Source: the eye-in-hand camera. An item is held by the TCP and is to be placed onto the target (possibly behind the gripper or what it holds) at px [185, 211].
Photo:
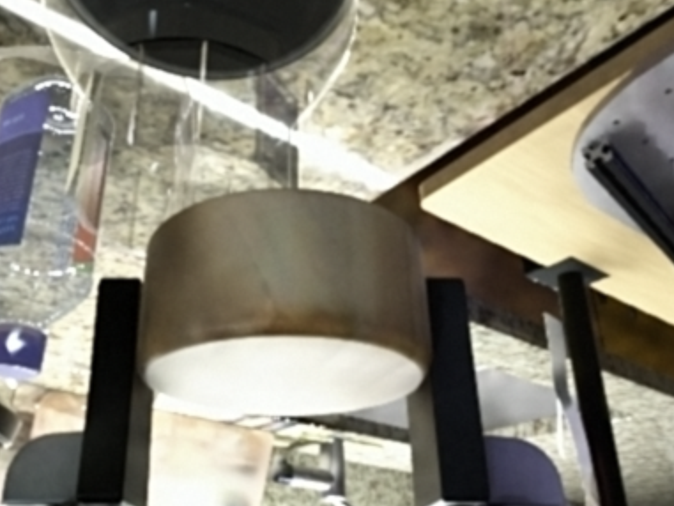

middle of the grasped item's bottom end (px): (283, 260)
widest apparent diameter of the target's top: 235 px
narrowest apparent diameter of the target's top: 126 px
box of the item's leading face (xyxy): [146, 185, 421, 311]
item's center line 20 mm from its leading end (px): (283, 365)

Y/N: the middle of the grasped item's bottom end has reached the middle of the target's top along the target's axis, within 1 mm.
no
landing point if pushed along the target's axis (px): (283, 219)
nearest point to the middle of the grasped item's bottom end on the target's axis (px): (182, 252)

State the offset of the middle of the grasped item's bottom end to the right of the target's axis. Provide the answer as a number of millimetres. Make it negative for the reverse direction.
18.2

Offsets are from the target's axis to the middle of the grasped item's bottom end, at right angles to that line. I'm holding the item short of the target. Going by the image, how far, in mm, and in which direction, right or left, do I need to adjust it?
18.2 mm, left

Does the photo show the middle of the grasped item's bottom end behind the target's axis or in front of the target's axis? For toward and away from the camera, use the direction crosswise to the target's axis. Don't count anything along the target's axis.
behind

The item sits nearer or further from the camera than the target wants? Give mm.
Further, 1.1 mm.

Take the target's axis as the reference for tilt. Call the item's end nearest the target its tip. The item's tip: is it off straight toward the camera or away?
Toward, by 2°.

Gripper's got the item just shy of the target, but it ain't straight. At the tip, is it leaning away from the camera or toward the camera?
Toward
